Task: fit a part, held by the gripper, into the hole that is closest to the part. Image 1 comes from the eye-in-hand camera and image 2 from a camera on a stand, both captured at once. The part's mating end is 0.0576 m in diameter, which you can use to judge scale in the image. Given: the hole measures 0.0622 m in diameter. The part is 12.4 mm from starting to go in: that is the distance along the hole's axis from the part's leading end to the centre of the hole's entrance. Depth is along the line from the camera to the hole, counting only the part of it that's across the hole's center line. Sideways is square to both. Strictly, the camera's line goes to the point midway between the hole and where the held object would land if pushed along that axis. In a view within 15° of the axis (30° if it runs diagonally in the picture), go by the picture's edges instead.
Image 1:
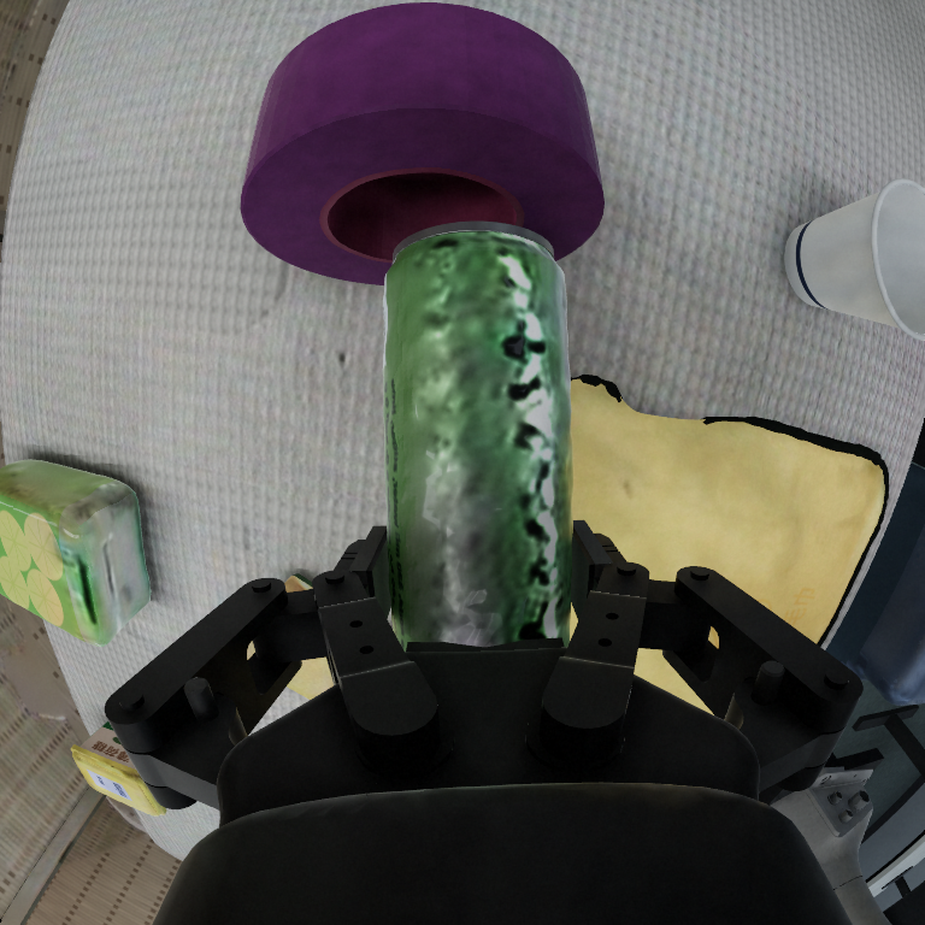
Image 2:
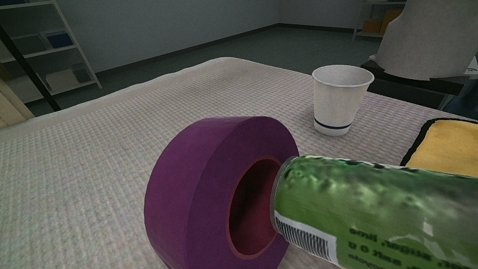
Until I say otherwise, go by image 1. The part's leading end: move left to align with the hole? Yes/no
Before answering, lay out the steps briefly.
Leading end at (473, 257), hole at (422, 225)
Gap along the axis ≈ 12.4 mm
Pushed straight in, it lands at (472, 224)
Its miss has a component of 50.4 px right
Scale that way ≈ 3.04 px/mm
Offset = 50.4 / 3.04 = 16.6 mm
Answer: Yes
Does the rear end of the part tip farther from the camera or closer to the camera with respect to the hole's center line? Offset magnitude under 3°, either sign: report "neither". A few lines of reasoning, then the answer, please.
If it were straight, the part would be seen about 65° from end-on
It's seen about 66° from end-on
Its rear end leans 66 - 65 = 1° farther from the camera, so its leading end points closer to the camera
Answer: neither
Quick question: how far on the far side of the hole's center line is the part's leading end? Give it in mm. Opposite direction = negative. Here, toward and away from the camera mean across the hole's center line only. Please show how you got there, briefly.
Image 1: leading end at (473, 257), hole at (422, 225)
Image 2: leading end at (290, 193), hole at (262, 205)
Let g be the gap along the axis, d the offset away from image 1's camera, and s the offset to the right in image 1
s ≈ 16.6 mm
In image 1 it looks 10.4 mm out along the axis: 0.87 g + 0.48 d - 0.03 s = 10.4
In image 2 it looks -13.4 mm across the axis (down is positive): 0.59 d - 0.81 s = -13.4
Solving: g = 12.5 mm, d = 0.1 mm
Answer: +0.1
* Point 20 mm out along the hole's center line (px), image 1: (421, 279)
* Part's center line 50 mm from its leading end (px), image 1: (477, 409)
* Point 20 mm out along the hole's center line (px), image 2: (289, 215)
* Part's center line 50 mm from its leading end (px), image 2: (380, 220)
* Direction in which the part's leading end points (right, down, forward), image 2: [-0.74, -0.07, 0.67]
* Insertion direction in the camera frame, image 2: [-0.73, -0.05, 0.68]
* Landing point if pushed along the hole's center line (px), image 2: (275, 189)
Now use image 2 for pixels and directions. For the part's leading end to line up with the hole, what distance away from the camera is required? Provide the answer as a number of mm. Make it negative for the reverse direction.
-10.5
